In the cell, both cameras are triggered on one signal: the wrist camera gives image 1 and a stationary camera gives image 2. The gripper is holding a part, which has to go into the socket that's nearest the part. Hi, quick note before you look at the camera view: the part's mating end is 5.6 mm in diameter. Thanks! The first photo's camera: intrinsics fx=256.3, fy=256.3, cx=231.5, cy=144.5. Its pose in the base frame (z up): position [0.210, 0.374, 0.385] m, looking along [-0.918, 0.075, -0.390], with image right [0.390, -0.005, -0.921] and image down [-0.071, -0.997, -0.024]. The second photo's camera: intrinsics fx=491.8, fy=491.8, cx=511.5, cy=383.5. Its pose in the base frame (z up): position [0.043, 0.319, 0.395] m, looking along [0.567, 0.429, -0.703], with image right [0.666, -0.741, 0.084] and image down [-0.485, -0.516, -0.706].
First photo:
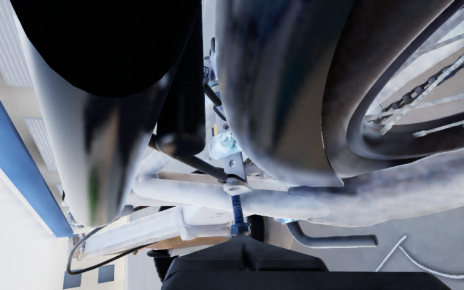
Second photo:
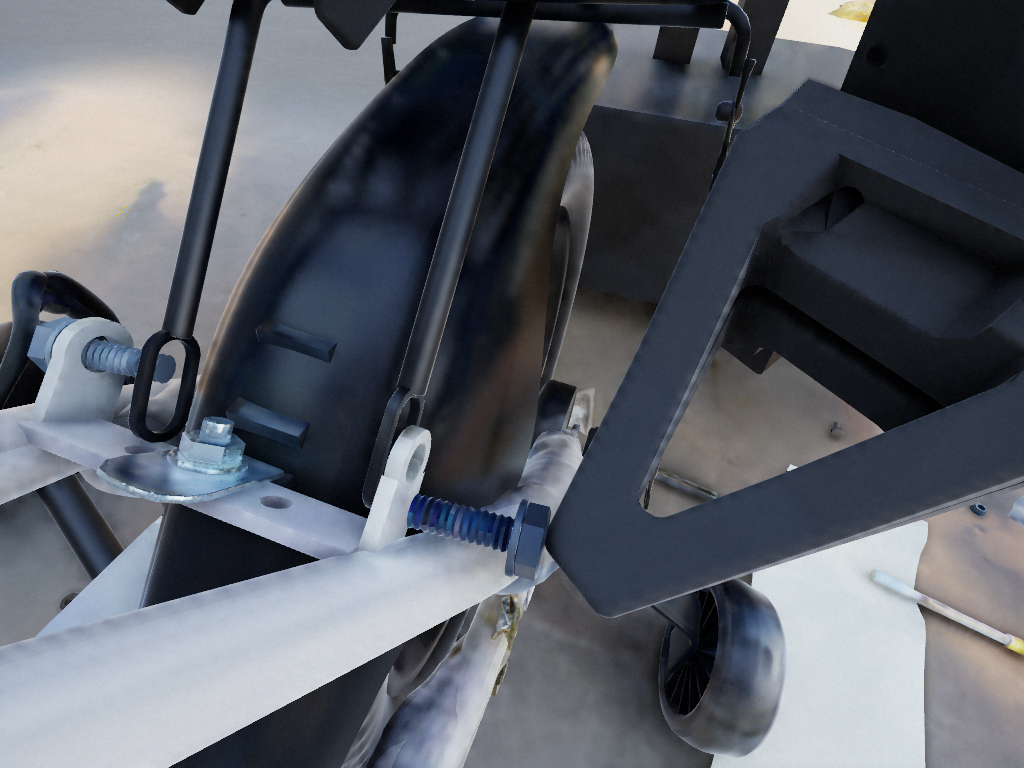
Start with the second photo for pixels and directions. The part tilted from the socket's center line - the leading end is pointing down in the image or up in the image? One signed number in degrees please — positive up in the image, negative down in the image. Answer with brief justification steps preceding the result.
Leading end at (413, 510)
20 mm back along its center line: (532, 540)
If it were straight, that would be at (529, 550)
The difference has a component of 9.8 px up in the image
At about 6.62 px/mm, that's 9.8 / 6.62 = 1.5 mm
Its tail end leans asin(1.5 / 20) = 4° that way, so its leading end points down in the image
Answer: -4
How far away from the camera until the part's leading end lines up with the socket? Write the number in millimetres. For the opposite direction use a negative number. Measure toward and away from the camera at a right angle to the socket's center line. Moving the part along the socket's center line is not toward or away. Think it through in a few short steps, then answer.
The second photo: leading end at (413, 510), socket at (416, 463)
The first photo: leading end at (235, 196), socket at (234, 188)
Let g be the gap along the axis, d the offset away from the second photo's camera, and s the offset downward in the second photo
s ≈ 7.4 mm
In the second photo it looks 2.2 mm out along the axis: 0.95 g + 0.31 d - 0.01 s = 2.2
In the first photo it looks 0.0 mm across the axis (right is positive): 1.0 d + 0.1 s = 0.0
Solving: g = 2.6 mm, d = -0.7 mm
Answer: 0.7
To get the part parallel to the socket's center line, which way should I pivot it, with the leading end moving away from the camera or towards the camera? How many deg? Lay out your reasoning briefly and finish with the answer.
If it were straight, the part would be seen about 73° from end-on
It's seen about 73° from end-on
Its tail end leans 73 - 73 = 0°
Answer: 0°
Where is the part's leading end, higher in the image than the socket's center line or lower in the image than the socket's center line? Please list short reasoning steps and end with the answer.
Leading end at (413, 510), socket at (416, 463)
Gap along the axis ≈ 2.7 mm
Pushed straight in, it lands at (398, 505)
Its miss has a component of 45.3 px down in the image
Scale that way ≈ 6.15 px/mm
Offset = 45.3 / 6.15 = 7.4 mm
Answer: lower
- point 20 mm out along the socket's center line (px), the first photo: (239, 224)
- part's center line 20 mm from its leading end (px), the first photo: (240, 230)
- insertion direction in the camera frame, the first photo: [-0.14, -0.89, 0.44]
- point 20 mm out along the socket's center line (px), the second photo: (527, 499)
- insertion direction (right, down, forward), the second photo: [-0.95, -0.27, 0.18]
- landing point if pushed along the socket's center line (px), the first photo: (234, 192)
